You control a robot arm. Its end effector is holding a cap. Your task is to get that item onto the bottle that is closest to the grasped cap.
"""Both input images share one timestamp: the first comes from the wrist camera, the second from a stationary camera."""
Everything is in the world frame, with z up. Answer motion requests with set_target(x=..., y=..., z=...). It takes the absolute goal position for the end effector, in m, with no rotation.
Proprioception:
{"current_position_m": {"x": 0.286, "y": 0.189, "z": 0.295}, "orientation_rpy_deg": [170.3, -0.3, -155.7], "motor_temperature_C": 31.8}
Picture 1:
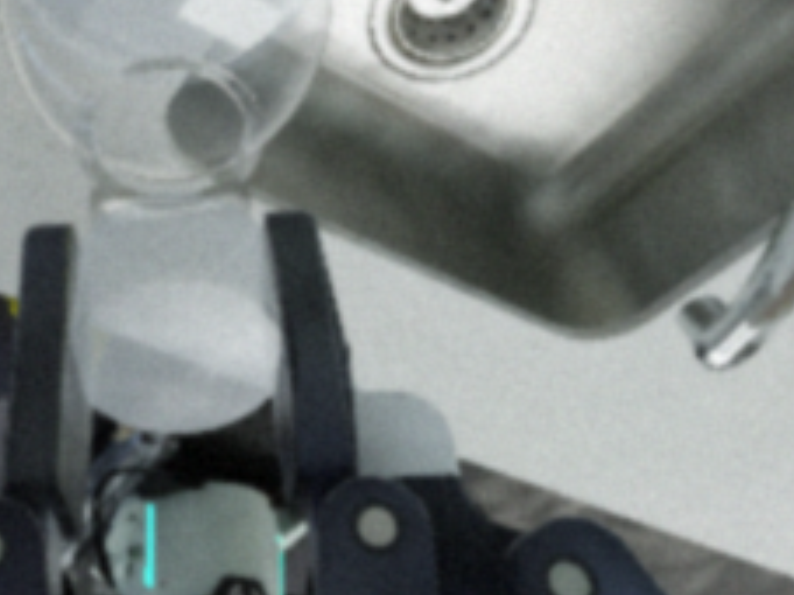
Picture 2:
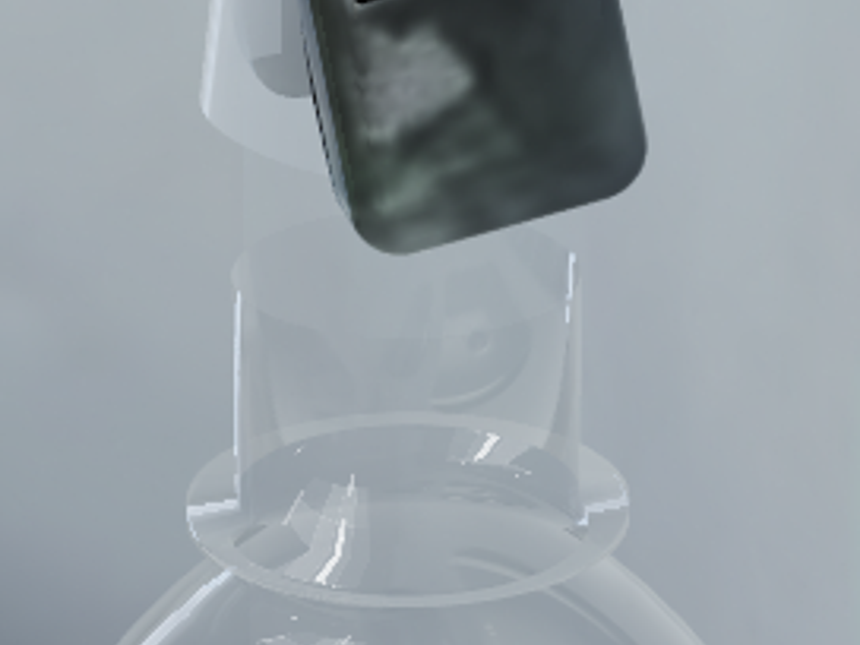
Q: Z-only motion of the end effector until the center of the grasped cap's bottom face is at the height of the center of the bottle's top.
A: set_target(x=0.286, y=0.189, z=0.265)
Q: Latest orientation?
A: [170.3, -0.3, -155.7]
